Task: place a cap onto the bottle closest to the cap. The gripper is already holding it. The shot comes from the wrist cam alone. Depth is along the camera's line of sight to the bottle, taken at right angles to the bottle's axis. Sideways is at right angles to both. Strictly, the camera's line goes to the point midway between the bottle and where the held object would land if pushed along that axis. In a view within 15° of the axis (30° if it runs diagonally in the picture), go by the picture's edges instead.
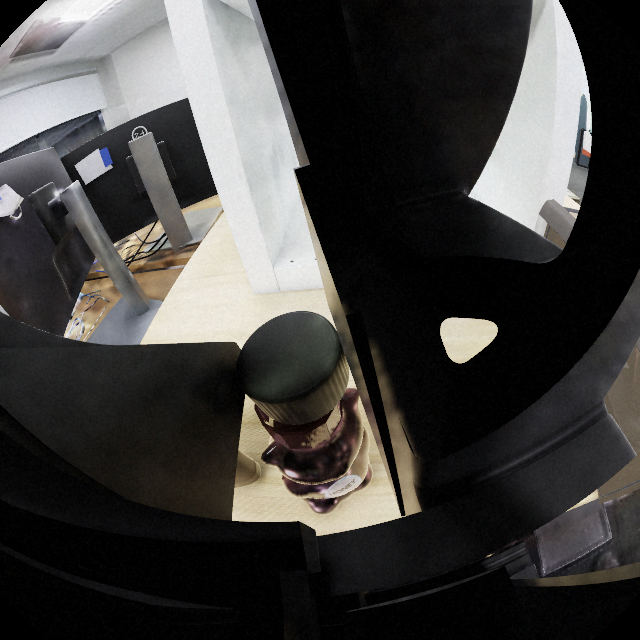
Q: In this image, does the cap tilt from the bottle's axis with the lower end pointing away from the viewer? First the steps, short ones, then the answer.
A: Lower end at (300, 377)
20 mm back along its center line: (282, 350)
If it were straight, that would be at (289, 345)
The difference has a component of 2.5 px toward the viewer
At about 2.25 px/mm, that's 2.5 / 2.25 = 1.1 mm
Its rear end leans asin(1.1 / 20) = 3° that way, so its lower end points away from the viewer
=> Yes
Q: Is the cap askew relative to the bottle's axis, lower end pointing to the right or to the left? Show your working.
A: Lower end at (300, 377)
20 mm back along its center line: (282, 350)
If it were straight, that would be at (289, 345)
The difference has a component of 7.9 px to the left
At about 2.99 px/mm, that's 7.9 / 2.99 = 2.6 mm
Its rear end leans asin(2.6 / 20) = 7° that way, so its lower end points to the right
=> Right
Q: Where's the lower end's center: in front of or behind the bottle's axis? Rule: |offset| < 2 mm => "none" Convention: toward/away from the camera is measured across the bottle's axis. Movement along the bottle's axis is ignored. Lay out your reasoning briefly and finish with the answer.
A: Lower end at (300, 377), bottle at (294, 396)
Gap along the axis ≈ 5.4 mm
Pushed straight on, it lands at (303, 385)
Its miss has a component of 7.5 px away from the viewer
Scale that way ≈ 2.1 px/mm
Offset = 7.5 / 2.1 = 3.6 mm
=> Behind
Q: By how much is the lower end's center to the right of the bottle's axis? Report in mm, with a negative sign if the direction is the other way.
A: +5.1
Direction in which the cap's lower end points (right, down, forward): [0.25, 0.60, 0.76]
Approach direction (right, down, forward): [0.15, 0.69, 0.71]
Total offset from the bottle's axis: 6.2 mm
